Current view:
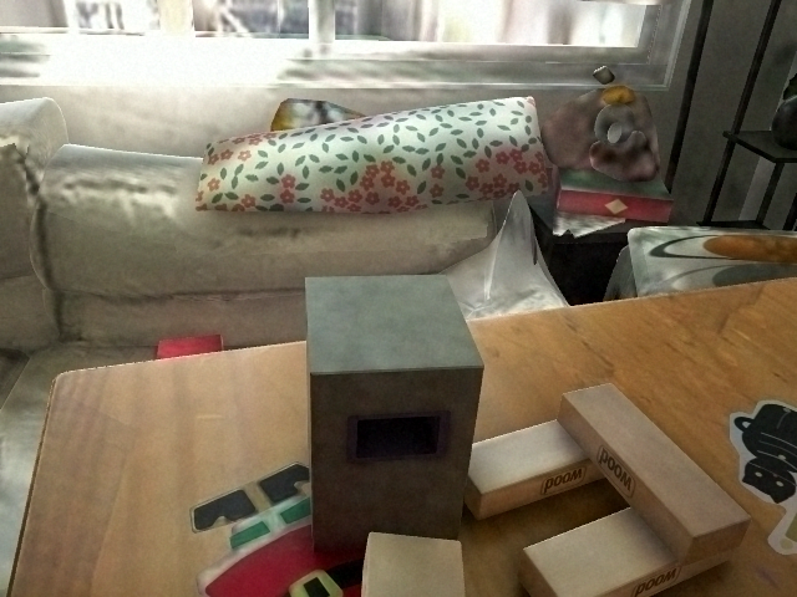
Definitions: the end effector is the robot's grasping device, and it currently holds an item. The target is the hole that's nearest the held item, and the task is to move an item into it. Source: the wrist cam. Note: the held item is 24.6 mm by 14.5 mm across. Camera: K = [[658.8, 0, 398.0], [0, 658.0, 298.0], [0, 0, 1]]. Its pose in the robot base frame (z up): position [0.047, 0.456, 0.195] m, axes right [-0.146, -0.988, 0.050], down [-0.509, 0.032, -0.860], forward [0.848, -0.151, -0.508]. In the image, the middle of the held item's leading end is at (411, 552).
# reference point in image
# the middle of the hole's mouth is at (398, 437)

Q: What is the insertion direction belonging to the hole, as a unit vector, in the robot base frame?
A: [1.00, 0.00, 0.00]
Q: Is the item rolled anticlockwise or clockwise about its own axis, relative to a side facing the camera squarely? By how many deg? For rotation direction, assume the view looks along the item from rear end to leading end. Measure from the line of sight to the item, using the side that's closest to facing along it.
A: clockwise, 9 deg
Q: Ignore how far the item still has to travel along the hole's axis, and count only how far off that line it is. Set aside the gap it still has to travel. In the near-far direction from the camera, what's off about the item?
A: It's too far from the camera.
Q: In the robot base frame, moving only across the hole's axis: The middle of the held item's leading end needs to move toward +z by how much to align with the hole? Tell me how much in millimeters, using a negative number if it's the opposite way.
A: 5.6
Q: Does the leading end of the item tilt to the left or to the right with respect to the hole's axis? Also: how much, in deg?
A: right, 9 deg
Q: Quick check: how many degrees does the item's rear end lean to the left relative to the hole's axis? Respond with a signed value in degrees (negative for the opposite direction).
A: 9
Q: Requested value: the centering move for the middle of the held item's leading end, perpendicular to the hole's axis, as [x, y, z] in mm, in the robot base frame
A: [0.0, -1.8, 5.6]
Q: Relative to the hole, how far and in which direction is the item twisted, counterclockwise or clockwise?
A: It's twisted 5° clockwise.
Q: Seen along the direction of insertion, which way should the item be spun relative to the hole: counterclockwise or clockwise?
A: It should be spun counterclockwise.
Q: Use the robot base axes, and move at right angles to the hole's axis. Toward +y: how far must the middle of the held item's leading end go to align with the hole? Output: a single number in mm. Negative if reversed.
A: -1.8
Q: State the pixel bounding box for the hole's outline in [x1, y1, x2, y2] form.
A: [356, 415, 440, 458]
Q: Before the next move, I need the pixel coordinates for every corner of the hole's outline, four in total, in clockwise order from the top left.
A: (357, 420), (440, 415), (436, 453), (356, 458)
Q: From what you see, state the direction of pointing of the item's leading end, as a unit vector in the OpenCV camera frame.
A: [0.01, -0.52, 0.85]
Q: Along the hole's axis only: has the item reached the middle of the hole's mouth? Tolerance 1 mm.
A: no
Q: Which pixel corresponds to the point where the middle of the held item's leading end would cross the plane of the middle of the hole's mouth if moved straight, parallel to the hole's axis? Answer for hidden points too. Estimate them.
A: (391, 450)
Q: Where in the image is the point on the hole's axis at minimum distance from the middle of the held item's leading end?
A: (419, 538)
